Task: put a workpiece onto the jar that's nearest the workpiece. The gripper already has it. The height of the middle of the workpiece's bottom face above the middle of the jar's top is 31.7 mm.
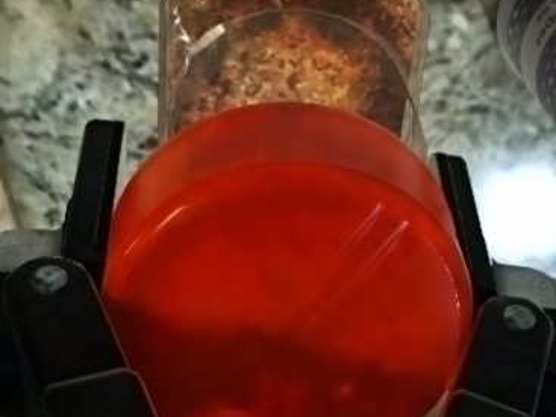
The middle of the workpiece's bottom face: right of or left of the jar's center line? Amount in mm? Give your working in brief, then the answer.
Leading end at (284, 260), jar at (299, 175)
Gap along the axis ≈ 31.7 mm
Pushed straight on, it lands at (277, 177)
Its miss has a component of 21.4 px left
Scale that way ≈ 5.2 px/mm
Offset = 21.4 / 5.2 = 4.1 mm
Answer: 4.1 mm left
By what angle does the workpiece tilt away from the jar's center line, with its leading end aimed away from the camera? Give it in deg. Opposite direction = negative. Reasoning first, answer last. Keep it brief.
Leading end at (284, 260)
20 mm back along its center line: (290, 330)
If it were straight, that would be at (289, 328)
The difference has a component of 2.5 px away from the camera
At about 5.54 px/mm, that's 2.5 / 5.54 = 0.5 mm
Its rear end leans asin(0.5 / 20) = 1° that way, so its leading end points towards the camera
Answer: -1
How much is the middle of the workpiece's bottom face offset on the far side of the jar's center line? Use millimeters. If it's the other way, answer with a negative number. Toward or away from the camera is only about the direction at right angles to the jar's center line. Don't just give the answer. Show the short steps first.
Leading end at (284, 260), jar at (299, 175)
Gap along the axis ≈ 31.7 mm
Pushed straight on, it lands at (277, 177)
Its miss has a component of 0.3 px away from the camera
Scale that way ≈ 4.7 px/mm
Offset = 0.3 / 4.7 = 0.1 mm
Answer: 0.1
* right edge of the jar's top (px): (430, 163)
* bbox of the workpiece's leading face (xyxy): [107, 99, 452, 395]
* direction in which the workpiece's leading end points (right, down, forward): [-0.13, -0.53, 0.84]
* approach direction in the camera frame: [-0.13, -0.51, 0.85]
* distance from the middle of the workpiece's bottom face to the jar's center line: 4.1 mm
